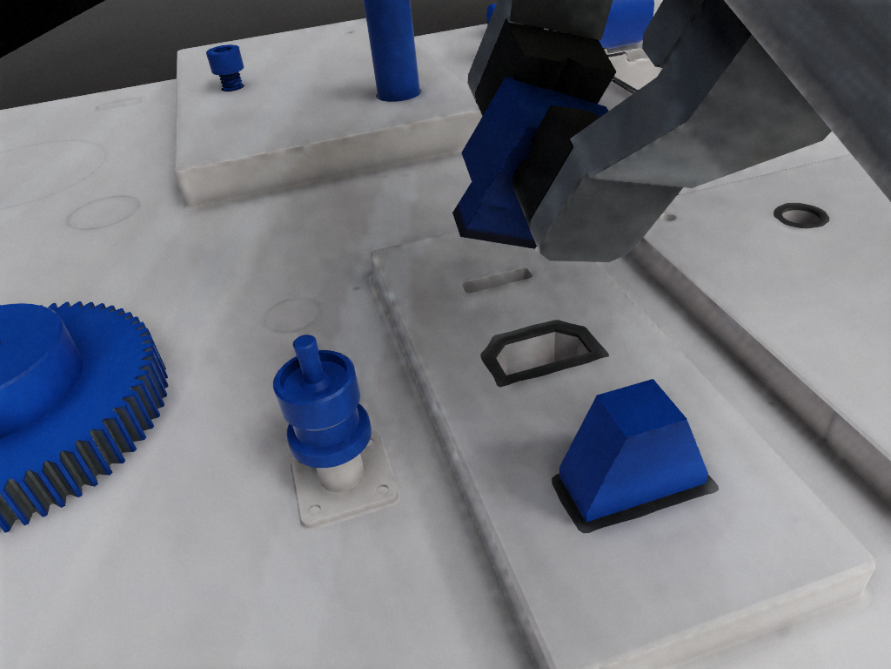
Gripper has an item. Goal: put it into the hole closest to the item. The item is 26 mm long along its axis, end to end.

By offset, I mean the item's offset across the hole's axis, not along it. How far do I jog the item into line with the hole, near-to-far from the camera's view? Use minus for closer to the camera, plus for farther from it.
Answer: -4 mm
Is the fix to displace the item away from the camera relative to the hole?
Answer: No
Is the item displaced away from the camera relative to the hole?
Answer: Yes
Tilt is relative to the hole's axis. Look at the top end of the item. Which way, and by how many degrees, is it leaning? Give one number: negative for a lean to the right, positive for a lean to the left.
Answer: -31°
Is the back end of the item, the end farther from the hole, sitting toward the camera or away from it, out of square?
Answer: Toward the camera
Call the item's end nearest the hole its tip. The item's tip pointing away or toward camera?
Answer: away
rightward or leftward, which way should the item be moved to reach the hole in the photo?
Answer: rightward
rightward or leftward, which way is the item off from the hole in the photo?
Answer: leftward
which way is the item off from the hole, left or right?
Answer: left
